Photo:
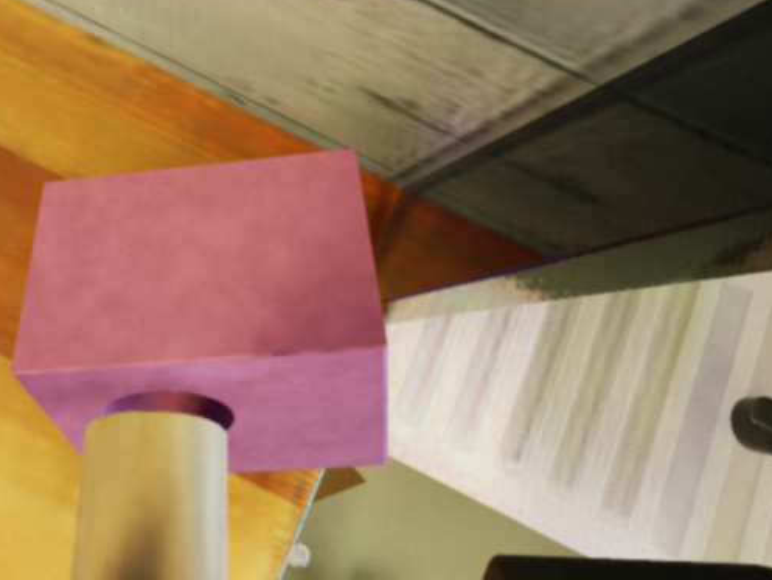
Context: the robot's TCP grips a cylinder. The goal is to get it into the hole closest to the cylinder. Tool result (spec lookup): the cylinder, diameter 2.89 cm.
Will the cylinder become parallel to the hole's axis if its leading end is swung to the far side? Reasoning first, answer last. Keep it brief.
Leading end at [156, 430]
20 mm back along its center line: [150, 540]
If it were straight, that would be at [151, 538]
The difference has a component of 2.6 px to the far side
At about 1.44 px/mm, that's 2.6 / 1.44 = 1.8 mm
Its tail end leans asin(1.8 / 20) = 5° that way, so its leading end points to the near side
Answer: yes
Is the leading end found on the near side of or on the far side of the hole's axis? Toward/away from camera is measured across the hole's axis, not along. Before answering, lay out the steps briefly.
Leading end at [156, 430], hole at [168, 418]
Gap along the axis ≈ 9.7 mm
Pushed straight in, it lands at [158, 384]
Its miss has a component of 33.0 px to the near side
Scale that way ≈ 1.82 px/mm
Offset = 33.0 / 1.82 = 18.1 mm
Answer: near side
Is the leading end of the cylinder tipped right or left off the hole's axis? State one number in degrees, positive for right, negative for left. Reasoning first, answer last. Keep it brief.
Leading end at [156, 430]
20 mm back along its center line: [150, 540]
If it were straight, that would be at [151, 538]
The difference has a component of 0.8 px left
At about 5.33 px/mm, that's 0.8 / 5.33 = 0.2 mm
Its tail end leans asin(0.2 / 20) = 1° that way, so its leading end points right
Answer: 1
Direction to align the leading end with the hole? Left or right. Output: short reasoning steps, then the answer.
Leading end at [156, 430], hole at [168, 418]
Gap along the axis ≈ 9.7 mm
Pushed straight in, it lands at [158, 384]
Its miss has a component of 11.3 px left
Scale that way ≈ 4.52 px/mm
Offset = 11.3 / 4.52 = 2.5 mm
Answer: right
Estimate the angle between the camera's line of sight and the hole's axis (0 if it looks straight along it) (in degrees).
69
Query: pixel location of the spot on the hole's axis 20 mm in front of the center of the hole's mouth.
[165, 511]
